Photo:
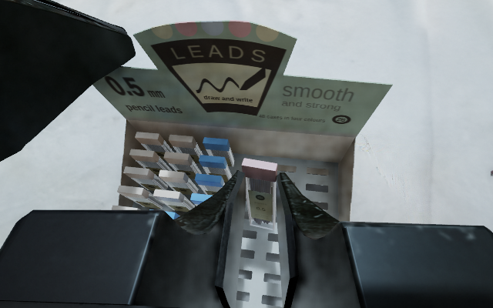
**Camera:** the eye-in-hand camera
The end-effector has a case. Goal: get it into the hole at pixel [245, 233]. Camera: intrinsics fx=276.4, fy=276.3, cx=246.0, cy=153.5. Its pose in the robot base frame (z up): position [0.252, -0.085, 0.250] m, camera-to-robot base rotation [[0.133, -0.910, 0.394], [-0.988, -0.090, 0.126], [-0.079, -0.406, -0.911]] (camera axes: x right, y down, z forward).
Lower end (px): (262, 225)
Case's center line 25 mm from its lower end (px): (261, 208)
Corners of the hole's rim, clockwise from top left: (234, 228), (257, 231), (256, 239), (233, 236)
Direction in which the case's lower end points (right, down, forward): [0.07, 0.63, 0.78]
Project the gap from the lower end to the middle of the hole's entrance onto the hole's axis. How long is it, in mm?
Unclear when looking along the axis: roughly 0 to 20 mm. A look from the side would settle it.
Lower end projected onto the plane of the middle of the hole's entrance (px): (263, 227)
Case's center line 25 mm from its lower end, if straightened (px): (261, 218)
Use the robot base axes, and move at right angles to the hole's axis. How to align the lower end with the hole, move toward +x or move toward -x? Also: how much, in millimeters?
6.1 mm -x
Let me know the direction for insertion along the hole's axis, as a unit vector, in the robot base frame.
[0.00, 0.00, -1.00]
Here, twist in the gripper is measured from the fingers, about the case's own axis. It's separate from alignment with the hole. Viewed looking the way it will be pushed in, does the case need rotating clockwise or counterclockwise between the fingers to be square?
counterclockwise
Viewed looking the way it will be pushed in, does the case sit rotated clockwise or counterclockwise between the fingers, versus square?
clockwise
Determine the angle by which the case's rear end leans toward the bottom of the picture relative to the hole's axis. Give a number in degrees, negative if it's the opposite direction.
-14.9
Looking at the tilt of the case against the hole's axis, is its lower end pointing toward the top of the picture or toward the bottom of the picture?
Down
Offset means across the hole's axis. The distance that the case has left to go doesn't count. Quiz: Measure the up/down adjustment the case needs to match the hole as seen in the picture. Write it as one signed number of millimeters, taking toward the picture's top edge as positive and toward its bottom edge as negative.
-4.3 mm
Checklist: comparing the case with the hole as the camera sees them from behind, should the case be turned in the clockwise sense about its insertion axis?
No
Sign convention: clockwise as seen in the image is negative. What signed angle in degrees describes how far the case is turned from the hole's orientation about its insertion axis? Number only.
-6.1
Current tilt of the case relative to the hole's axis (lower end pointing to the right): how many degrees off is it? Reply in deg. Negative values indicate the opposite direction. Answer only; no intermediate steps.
-0.4
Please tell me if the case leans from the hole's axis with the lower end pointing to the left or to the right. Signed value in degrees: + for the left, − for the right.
+0.4
